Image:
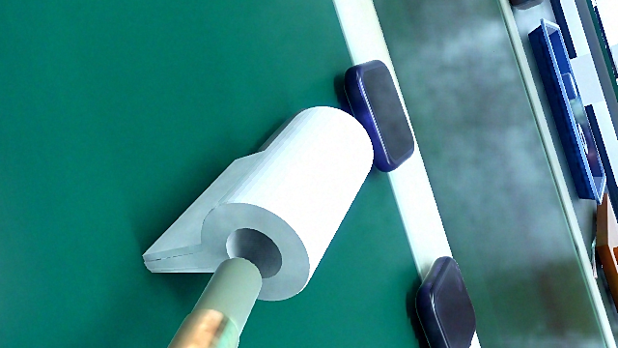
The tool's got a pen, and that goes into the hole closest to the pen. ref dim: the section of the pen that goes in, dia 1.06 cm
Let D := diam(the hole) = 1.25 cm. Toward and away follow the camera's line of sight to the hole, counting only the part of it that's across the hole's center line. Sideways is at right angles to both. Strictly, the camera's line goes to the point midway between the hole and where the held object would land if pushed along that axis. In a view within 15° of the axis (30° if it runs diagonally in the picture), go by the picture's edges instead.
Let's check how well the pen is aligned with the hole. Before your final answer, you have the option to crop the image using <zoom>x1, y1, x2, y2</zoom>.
<zoom>140, 178, 310, 348</zoom>
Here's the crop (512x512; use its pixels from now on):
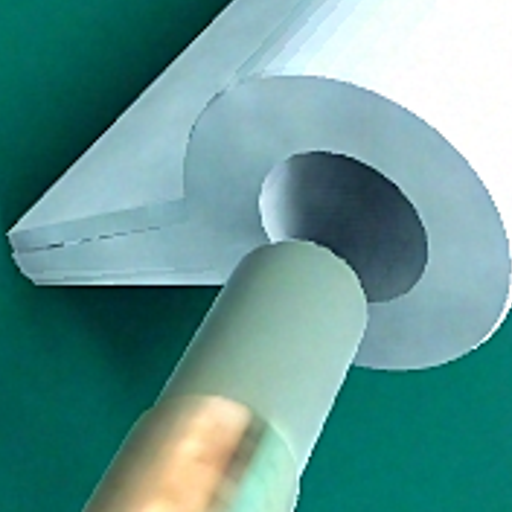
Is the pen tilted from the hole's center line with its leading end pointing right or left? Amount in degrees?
left, 5°
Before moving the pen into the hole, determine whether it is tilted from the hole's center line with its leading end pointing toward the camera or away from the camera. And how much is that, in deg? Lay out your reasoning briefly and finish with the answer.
Leading end at (303,291)
10 mm back along its center line: (256,382)
If it were straight, that would be at (234,389)
The difference has a component of 16.2 px toward the camera
At about 10.28 px/mm, that's 16.2 / 10.28 = 1.6 mm
Its tail end leans asin(1.6 / 10) = 9° that way, so its leading end points away from the camera
Answer: away, 9°
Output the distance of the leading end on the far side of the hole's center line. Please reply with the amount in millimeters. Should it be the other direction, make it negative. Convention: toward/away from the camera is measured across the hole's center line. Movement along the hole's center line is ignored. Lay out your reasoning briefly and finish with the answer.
Leading end at (303,291), hole at (342,228)
Gap along the axis ≈ 3.5 mm
Pushed straight in, it lands at (326,260)
Its miss has a component of 35.4 px away from the camera
Scale that way ≈ 10.22 px/mm
Offset = 35.4 / 10.22 = 3.5 mm
Answer: 3.5
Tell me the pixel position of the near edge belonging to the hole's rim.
(382,173)
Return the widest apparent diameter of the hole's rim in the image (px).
184 px
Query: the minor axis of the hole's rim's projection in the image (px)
130 px
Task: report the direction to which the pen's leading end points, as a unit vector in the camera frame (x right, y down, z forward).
[0.19, -0.42, 0.89]
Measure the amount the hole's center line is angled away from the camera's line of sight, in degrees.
46°
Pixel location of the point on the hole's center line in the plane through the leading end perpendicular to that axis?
(320,259)
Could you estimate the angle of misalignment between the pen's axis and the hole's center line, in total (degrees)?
10°
